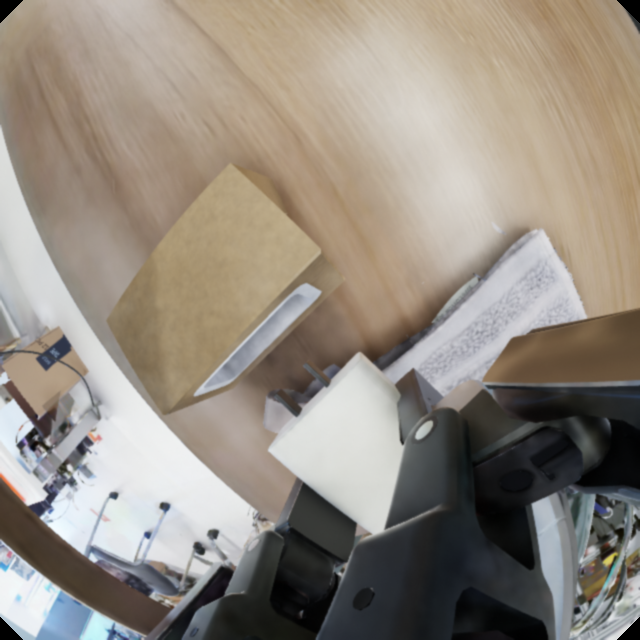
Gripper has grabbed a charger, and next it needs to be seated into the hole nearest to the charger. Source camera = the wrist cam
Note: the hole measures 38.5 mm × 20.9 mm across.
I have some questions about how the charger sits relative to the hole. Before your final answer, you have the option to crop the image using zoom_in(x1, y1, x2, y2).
zoom_in(100, 240, 470, 610)
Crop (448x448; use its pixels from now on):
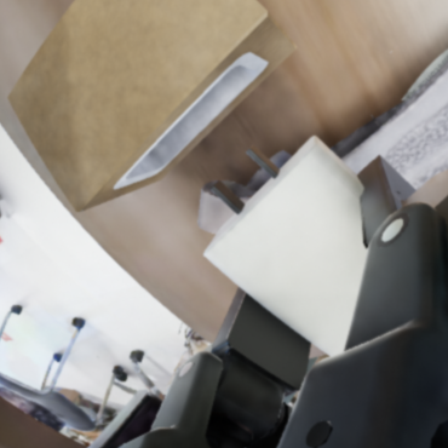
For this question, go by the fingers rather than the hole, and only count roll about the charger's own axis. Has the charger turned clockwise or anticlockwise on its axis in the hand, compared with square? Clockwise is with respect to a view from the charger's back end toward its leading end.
Clockwise
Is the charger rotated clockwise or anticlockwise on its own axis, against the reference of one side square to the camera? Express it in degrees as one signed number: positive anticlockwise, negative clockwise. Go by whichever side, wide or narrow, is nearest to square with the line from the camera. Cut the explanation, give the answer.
17
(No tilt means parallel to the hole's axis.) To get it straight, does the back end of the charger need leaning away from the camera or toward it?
Toward the camera
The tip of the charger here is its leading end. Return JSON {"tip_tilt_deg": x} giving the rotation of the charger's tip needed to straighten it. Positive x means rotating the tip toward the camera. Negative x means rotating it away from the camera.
{"tip_tilt_deg": -4}
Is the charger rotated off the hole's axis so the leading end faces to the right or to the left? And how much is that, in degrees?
5° left
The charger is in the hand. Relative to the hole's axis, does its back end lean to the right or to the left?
Right
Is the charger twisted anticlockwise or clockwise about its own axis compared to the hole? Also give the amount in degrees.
2° clockwise
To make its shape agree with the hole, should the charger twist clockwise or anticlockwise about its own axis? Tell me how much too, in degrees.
2° anticlockwise
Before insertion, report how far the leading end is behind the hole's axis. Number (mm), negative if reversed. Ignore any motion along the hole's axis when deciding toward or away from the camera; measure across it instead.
1.7
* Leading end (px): (231, 166)
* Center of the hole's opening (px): (192, 124)
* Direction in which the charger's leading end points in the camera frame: [-0.72, -0.69, 0.07]
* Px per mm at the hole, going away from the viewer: 1.0
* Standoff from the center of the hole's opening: 13.7 mm
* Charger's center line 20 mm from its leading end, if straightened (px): (288, 228)
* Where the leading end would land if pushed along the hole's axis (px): (195, 124)
